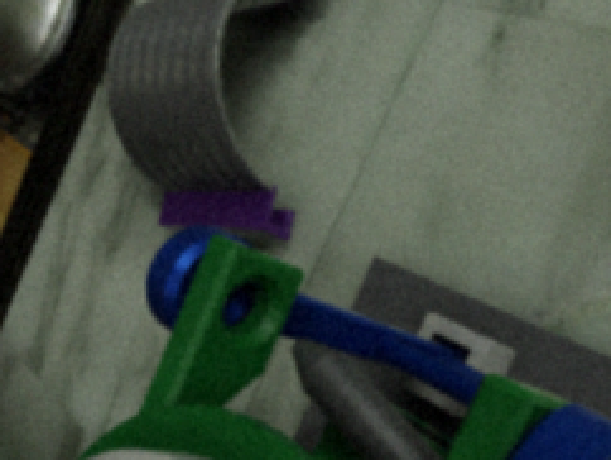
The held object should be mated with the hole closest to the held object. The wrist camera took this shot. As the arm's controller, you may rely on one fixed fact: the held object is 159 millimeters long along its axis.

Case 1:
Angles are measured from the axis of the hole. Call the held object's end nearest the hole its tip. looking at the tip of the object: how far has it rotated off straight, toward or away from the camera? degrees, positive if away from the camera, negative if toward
-13°
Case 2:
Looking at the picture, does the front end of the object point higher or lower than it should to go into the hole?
higher
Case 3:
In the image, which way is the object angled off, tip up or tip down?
Tip up
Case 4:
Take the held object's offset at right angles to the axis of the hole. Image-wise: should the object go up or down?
Up
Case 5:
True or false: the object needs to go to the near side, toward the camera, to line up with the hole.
True
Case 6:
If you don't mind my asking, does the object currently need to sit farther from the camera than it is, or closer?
closer
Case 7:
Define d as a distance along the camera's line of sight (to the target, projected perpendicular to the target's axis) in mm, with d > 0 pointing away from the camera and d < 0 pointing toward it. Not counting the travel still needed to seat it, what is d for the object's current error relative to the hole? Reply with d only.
5.5
